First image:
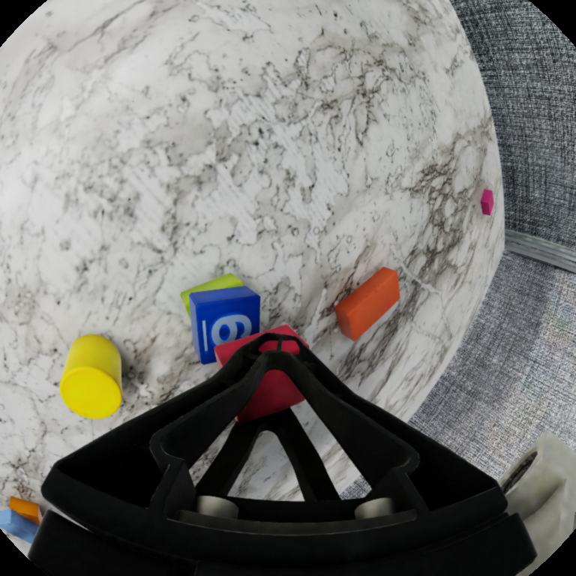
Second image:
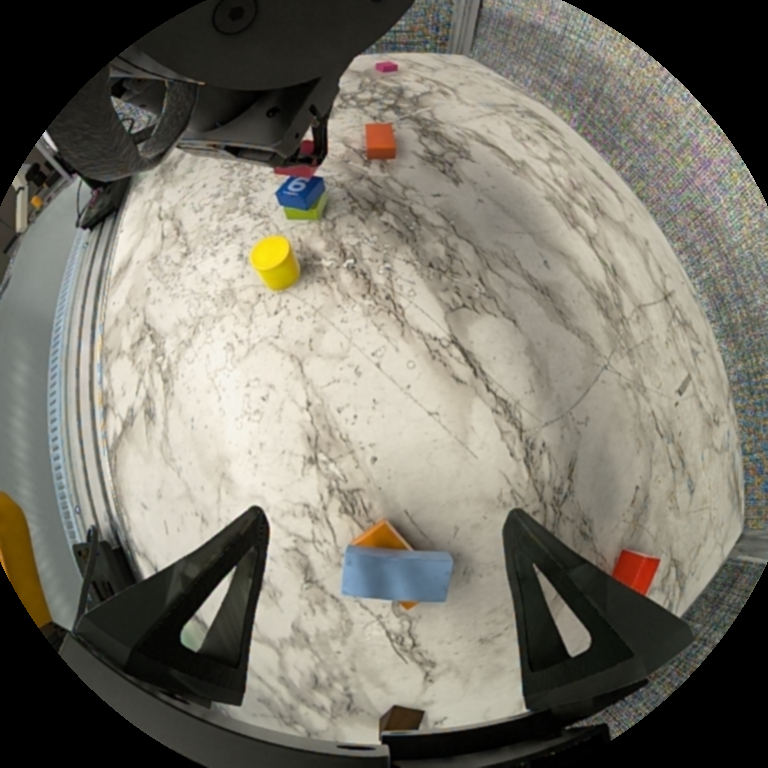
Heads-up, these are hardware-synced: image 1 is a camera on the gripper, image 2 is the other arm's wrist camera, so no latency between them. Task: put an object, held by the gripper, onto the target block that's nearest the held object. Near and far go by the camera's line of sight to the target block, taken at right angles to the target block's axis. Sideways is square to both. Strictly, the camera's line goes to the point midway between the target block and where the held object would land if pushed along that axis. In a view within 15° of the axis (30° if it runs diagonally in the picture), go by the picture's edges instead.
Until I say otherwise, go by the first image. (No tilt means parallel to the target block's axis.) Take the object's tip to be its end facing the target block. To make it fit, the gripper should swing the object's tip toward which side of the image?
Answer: Left
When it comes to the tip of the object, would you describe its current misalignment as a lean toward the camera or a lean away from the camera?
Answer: Toward
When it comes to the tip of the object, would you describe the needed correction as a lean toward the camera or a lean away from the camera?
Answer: Away
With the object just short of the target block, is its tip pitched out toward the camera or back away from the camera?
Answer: Out toward the camera
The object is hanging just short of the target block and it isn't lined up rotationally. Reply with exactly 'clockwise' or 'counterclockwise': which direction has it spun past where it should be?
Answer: counterclockwise
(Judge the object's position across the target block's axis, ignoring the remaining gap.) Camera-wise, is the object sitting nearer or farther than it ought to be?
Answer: farther
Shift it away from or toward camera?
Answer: Toward
